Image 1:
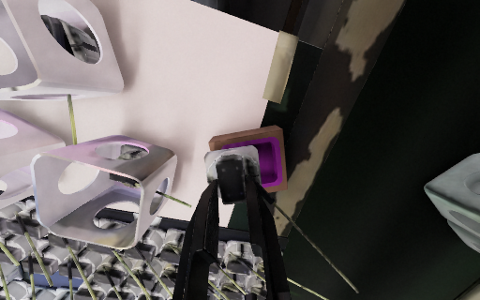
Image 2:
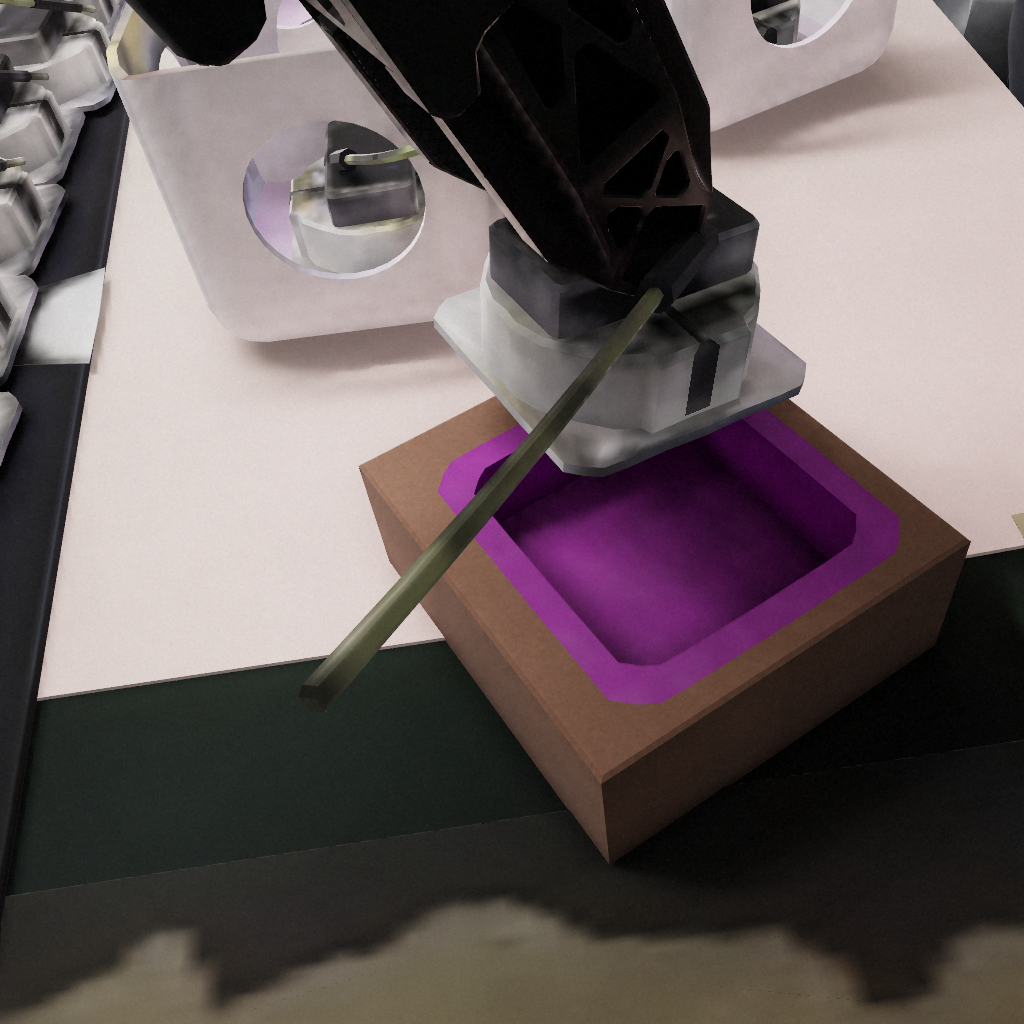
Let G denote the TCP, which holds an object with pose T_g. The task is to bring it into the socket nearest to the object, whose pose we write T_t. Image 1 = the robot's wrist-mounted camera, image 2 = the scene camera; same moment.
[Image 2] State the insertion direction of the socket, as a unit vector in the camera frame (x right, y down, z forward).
[0.11, 0.65, 0.75]
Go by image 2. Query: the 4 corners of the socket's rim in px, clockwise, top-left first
(460, 479), (676, 364), (876, 530), (634, 683)
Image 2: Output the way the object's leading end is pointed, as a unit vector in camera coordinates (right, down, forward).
[0.00, 0.69, 0.72]
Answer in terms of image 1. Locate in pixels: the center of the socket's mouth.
(252, 166)
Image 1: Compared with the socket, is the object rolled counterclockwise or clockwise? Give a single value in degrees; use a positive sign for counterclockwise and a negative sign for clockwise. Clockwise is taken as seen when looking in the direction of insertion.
-1.8
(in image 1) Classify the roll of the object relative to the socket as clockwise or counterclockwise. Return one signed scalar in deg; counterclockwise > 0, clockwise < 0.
-1.8
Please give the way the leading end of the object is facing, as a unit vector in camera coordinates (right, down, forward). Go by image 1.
[0.00, -0.20, 0.98]
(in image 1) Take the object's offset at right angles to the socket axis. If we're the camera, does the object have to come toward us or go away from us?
away from us
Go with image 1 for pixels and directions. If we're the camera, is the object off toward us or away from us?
toward us
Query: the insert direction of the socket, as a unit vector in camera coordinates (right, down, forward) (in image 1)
[-0.01, -0.31, 0.95]
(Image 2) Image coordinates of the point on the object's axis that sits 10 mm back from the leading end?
(617, 307)
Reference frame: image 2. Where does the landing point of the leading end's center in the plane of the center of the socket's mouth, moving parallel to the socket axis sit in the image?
(617, 426)
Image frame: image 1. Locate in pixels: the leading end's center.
(233, 171)
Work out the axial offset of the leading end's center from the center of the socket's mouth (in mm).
17 mm
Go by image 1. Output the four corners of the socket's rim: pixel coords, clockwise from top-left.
(224, 149), (274, 140), (278, 181), (233, 188)
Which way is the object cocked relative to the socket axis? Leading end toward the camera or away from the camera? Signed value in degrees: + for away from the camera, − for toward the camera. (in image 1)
6.9
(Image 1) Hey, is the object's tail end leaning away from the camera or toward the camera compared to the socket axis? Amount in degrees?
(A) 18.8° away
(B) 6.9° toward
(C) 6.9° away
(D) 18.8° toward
B
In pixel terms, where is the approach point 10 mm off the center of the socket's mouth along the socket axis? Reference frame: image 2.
(658, 464)
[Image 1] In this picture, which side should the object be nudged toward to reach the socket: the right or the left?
It should be nudged toward the right.
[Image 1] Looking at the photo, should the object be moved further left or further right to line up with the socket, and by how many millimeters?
Further right, 20 mm
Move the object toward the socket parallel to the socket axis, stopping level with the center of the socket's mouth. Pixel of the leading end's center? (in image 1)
(234, 164)
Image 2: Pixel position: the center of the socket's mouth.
(658, 503)
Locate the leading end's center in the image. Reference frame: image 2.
(613, 355)
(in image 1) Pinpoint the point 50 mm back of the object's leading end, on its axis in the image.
(230, 199)
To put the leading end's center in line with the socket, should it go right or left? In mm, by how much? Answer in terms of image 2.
right, 7 mm
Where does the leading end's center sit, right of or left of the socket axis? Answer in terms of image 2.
left
